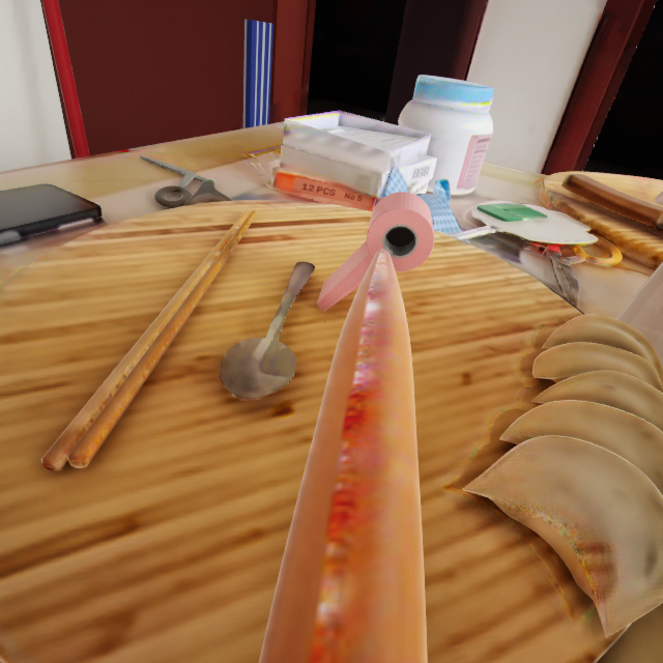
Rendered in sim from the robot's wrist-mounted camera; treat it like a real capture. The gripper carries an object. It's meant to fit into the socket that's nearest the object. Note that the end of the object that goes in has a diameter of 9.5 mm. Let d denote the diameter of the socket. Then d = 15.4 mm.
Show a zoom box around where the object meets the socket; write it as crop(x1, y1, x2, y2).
crop(320, 190, 440, 310)
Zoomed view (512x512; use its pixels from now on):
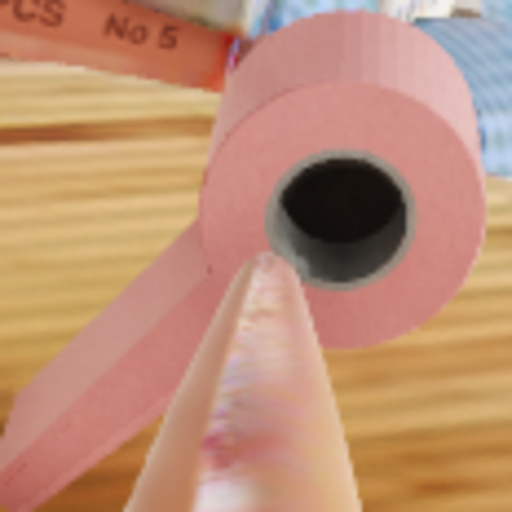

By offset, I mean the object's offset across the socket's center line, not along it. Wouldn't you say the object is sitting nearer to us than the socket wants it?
No

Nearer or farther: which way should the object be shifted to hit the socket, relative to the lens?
Nearer

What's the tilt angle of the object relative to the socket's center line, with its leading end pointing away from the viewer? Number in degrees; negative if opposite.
0.4
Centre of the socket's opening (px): (340, 221)
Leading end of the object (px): (268, 271)
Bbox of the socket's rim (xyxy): [274, 157, 407, 282]
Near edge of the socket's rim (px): (345, 157)
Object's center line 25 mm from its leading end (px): (258, 365)
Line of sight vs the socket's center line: 21.4°
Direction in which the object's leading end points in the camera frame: [0.14, -0.54, 0.83]
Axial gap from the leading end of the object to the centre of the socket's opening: 10 mm
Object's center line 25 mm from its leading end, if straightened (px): (257, 367)
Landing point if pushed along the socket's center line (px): (272, 237)
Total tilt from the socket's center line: 0.5°
